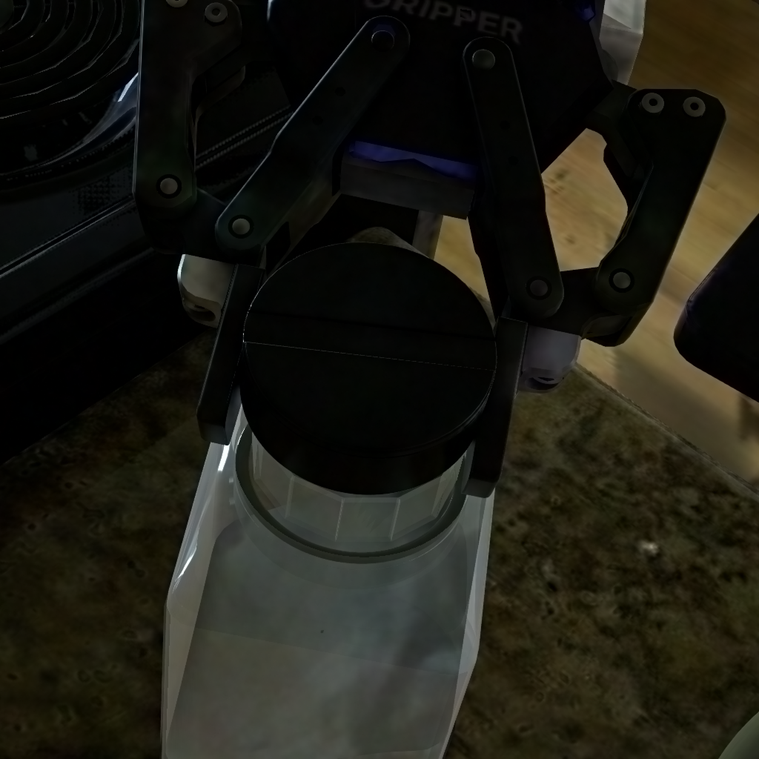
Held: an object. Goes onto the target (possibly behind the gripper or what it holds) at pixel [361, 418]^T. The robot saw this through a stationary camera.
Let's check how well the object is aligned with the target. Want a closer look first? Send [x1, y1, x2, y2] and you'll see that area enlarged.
[110, 210, 510, 610]
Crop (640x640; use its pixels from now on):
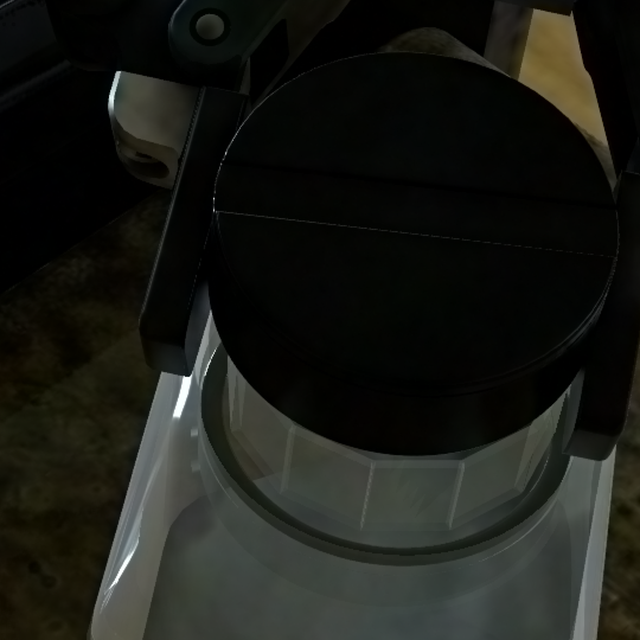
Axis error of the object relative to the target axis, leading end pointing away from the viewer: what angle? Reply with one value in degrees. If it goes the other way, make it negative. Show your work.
Leading end at [403, 287]
10 mm back along its center line: [411, 247]
If it were straight, that would be at [412, 239]
The difference has a component of 7.1 px toward the viewer
At about 5.31 px/mm, that's 7.1 / 5.31 = 1.3 mm
Its top leans asin(1.3 / 10) = 7° that way, so its leading end points away from the viewer
Answer: 7
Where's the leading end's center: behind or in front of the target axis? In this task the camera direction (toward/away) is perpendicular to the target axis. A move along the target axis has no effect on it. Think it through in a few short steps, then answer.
Leading end at [403, 287], target at [403, 333]
Gap along the axis ≈ 5.4 mm
Pushed straight on, it lands at [399, 311]
Its miss has a component of 20.9 px away from the viewer
Scale that way ≈ 5.3 px/mm
Offset = 20.9 / 5.3 = 3.9 mm
Answer: behind
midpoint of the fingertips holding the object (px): [372, 427]
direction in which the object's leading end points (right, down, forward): [-0.12, 0.56, 0.82]
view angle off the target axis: 41°
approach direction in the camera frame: [-0.13, 0.66, 0.74]
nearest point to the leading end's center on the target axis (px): [407, 309]
